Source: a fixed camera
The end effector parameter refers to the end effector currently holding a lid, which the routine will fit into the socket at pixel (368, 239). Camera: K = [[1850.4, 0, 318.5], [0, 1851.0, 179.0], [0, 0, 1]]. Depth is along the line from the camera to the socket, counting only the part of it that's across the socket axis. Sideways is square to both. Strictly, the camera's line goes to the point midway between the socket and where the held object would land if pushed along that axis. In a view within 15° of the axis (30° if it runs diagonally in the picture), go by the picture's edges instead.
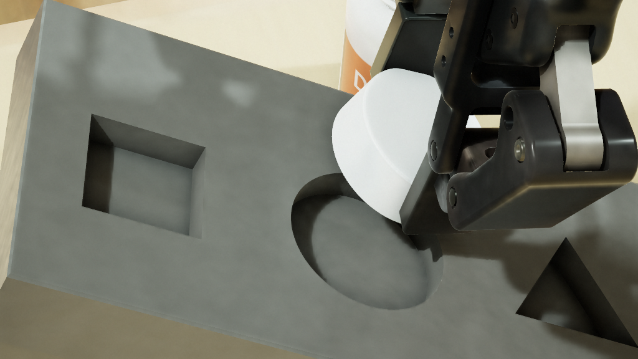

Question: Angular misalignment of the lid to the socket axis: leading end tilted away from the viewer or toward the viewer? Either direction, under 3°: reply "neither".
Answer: neither
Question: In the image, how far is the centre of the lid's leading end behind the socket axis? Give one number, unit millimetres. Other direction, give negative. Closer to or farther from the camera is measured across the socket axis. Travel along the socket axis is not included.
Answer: 26
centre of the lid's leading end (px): (395, 161)
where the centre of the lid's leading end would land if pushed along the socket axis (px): (384, 177)
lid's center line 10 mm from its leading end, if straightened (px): (410, 140)
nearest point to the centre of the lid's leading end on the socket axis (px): (379, 223)
